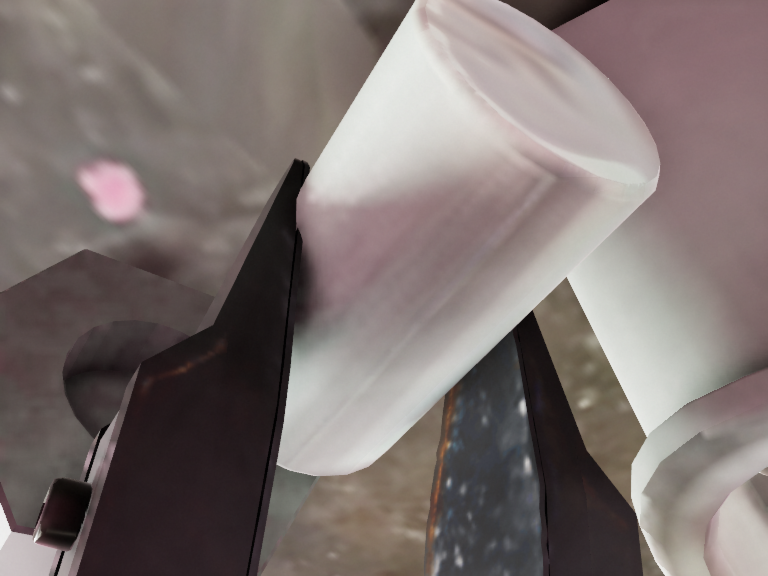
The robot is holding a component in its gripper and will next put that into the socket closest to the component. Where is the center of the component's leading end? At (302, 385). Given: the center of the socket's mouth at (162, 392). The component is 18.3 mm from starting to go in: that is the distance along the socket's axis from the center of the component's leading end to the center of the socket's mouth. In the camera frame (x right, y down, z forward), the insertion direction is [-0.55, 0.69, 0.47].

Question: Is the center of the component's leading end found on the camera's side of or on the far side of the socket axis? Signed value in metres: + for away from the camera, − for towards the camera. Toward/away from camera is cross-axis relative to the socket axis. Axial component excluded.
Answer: -0.004
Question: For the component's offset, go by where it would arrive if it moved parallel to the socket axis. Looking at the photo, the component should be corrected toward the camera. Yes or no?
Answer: No
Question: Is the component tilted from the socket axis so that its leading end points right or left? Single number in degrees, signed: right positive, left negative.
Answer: 0.7
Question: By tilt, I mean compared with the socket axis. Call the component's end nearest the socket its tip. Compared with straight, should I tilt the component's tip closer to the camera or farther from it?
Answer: Closer to the camera.
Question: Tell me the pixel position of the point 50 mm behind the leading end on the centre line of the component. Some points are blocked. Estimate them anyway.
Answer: (535, 94)
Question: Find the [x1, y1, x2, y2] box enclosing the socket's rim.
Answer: [62, 320, 249, 474]
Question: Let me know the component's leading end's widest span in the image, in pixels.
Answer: 210 px
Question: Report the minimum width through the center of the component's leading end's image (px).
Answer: 156 px
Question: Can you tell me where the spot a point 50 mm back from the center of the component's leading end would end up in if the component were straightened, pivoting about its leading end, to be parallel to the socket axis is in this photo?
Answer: (548, 75)
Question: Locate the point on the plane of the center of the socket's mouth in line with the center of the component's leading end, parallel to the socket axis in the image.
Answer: (239, 466)
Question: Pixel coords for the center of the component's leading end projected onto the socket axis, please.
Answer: (218, 306)
